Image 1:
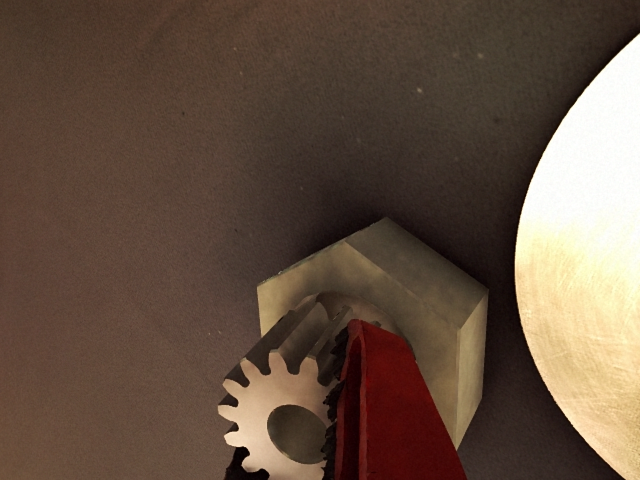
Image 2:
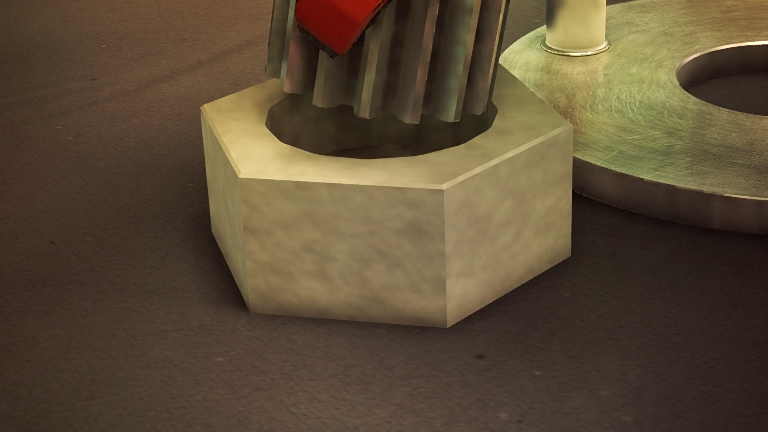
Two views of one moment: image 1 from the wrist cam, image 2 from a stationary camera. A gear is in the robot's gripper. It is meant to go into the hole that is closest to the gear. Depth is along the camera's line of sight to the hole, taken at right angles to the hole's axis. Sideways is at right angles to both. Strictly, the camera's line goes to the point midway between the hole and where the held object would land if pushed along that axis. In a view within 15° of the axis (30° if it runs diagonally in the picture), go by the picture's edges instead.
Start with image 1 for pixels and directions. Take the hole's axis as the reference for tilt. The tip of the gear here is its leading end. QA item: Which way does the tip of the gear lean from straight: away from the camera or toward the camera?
The tip leans 7° away from the camera.
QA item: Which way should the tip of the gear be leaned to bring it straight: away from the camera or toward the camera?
The tip should be leaned 7° toward the camera.
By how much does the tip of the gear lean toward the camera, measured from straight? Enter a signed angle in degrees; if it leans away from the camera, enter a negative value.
-7°
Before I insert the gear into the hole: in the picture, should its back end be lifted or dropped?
Lifted
